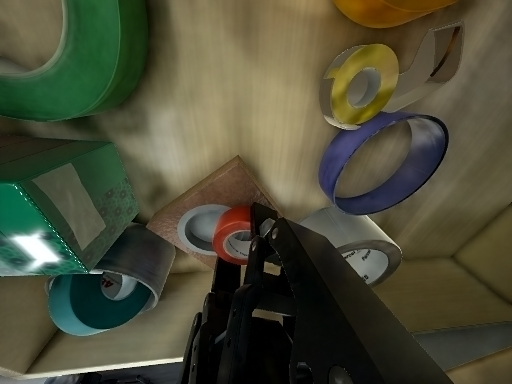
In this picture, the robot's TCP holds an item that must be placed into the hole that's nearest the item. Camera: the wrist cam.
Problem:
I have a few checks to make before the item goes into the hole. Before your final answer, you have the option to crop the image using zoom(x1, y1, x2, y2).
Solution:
zoom(120, 90, 340, 310)
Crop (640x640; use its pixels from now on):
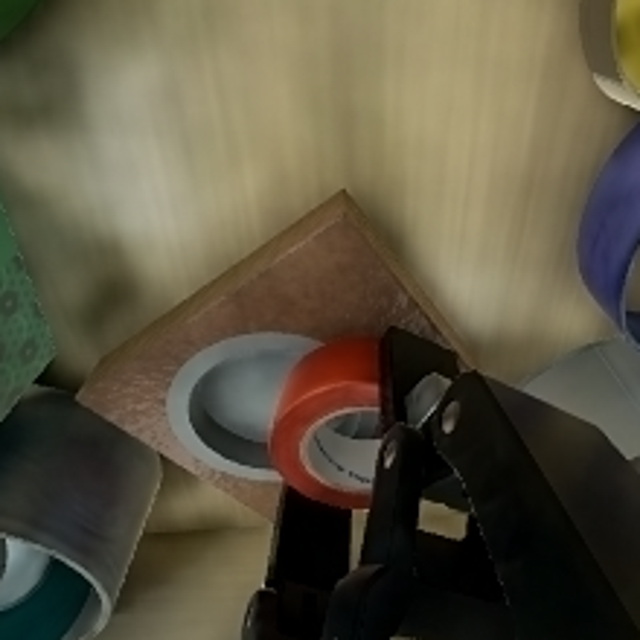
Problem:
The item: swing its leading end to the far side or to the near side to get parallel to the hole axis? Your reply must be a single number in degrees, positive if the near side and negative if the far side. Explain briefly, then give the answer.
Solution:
If it were straight, the item would be seen about 45° from end-on
It's seen about 45° from end-on
Its back end leans 45 - 45 = 0°
Answer: 0
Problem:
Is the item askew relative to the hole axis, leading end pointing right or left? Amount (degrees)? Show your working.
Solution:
Leading end at (366, 404)
10 mm back along its center line: (366, 428)
If it were straight, that would be at (368, 428)
The difference has a component of 2.4 px left
At about 3.37 px/mm, that's 2.4 / 3.37 = 0.7 mm
Its back end leans asin(0.7 / 10) = 4° that way, so its leading end points right
Answer: Right, 4°
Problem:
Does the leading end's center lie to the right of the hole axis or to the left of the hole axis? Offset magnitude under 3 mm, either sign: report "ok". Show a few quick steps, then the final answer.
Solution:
Leading end at (366, 404), hole at (276, 415)
Gap along the axis ≈ 4.8 mm
Pushed straight in, it lands at (366, 393)
Its miss has a component of 88.2 px right
Scale that way ≈ 3.12 px/mm
Offset = 88.2 / 3.12 = 28.3 mm
Answer: Right
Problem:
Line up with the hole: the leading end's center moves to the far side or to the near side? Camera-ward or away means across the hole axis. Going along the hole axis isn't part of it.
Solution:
Far side
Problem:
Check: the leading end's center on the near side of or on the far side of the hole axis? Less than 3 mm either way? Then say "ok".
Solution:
Near side
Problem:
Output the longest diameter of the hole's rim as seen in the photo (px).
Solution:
172 px
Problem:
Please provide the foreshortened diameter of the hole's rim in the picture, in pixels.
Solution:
120 px
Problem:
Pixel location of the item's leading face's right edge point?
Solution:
(450, 408)
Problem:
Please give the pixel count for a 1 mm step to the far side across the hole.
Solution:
2.2
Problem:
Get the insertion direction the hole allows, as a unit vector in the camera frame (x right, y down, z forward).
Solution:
[-0.11, -0.53, 0.84]
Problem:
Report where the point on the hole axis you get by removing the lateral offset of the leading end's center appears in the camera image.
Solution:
(275, 427)
